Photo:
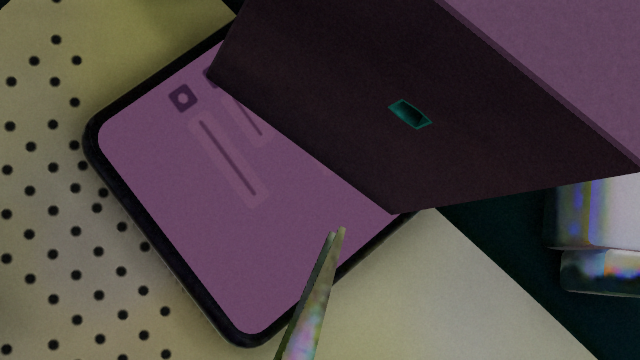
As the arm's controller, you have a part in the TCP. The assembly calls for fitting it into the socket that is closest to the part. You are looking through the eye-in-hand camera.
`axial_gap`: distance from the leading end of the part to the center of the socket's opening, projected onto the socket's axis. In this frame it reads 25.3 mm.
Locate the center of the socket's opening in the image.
(409, 114)
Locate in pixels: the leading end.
(337, 229)
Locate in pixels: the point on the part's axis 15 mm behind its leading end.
(313, 300)
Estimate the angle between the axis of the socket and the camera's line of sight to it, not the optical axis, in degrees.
68
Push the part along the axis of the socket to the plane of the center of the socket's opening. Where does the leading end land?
(403, 128)
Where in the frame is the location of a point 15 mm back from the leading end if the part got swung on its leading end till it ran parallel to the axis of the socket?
(296, 292)
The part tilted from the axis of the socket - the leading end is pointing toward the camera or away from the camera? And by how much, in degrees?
6 degrees away
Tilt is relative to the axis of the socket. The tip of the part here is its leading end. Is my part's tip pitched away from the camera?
Yes.
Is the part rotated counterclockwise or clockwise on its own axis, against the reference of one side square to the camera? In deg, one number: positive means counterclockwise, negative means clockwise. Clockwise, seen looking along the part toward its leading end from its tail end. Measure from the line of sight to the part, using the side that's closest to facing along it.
-17
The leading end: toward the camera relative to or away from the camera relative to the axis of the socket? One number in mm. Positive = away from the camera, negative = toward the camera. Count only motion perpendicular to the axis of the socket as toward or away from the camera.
8.4
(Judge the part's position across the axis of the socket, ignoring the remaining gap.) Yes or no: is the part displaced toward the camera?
No
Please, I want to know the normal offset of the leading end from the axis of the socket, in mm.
8.4
